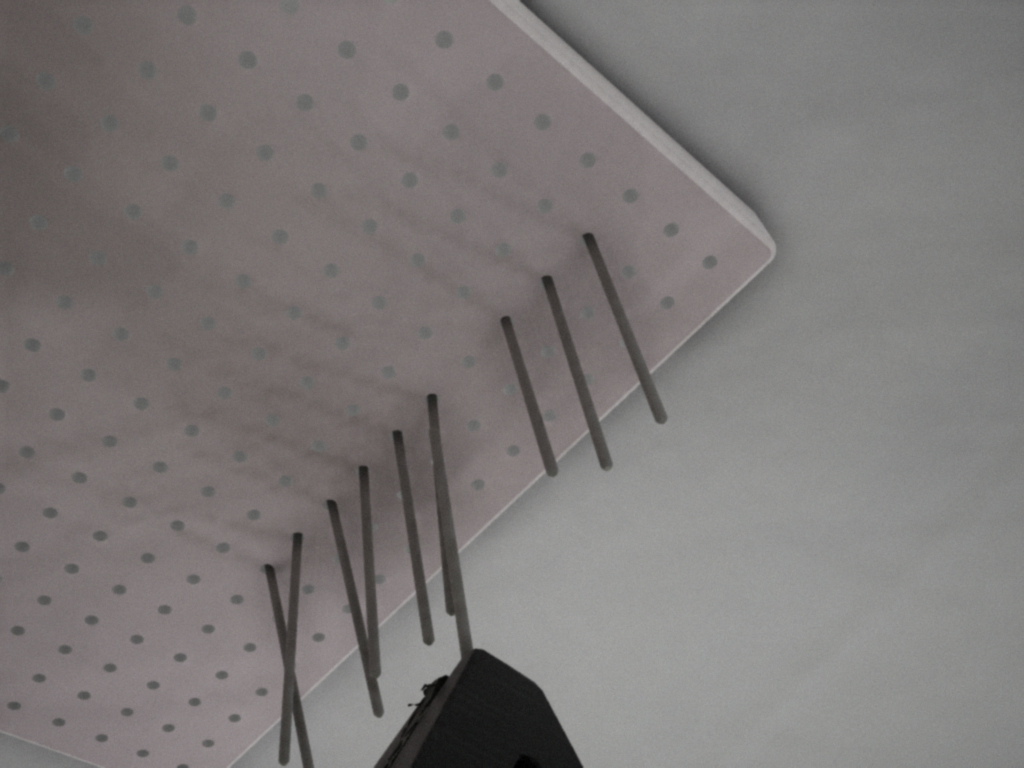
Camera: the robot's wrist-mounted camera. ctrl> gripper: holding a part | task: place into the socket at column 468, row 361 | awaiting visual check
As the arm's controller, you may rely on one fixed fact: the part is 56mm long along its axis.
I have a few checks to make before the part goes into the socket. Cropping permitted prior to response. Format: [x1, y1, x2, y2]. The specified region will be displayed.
[250, 270, 520, 540]
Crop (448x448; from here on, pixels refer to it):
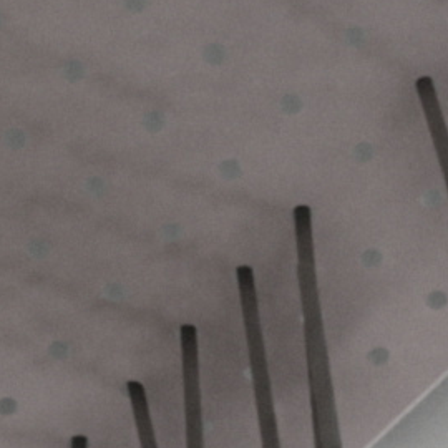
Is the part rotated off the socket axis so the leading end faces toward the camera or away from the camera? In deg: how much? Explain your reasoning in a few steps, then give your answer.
If it were straight, the part would be seen about 39° from end-on
It's seen about 43° from end-on
Its rear end leans 43 - 39 = 4° away from the camera, so its leading end points toward the camera
=> 4° toward
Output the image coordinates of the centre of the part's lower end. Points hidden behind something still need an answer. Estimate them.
[304, 262]
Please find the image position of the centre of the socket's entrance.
[362, 152]
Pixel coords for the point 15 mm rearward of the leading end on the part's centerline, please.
[321, 377]
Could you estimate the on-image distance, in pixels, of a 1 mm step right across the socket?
9.7
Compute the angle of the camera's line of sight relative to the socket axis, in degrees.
36
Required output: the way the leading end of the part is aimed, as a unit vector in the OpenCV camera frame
[-0.15, -0.65, 0.75]
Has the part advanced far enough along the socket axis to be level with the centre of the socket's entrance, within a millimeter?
no
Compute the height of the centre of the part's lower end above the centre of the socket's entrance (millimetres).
18.5
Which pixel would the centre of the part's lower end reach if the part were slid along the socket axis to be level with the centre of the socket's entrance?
[288, 150]
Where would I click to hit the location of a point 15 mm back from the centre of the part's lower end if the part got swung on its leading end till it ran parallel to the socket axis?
[319, 368]
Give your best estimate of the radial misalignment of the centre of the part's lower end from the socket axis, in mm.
7.7
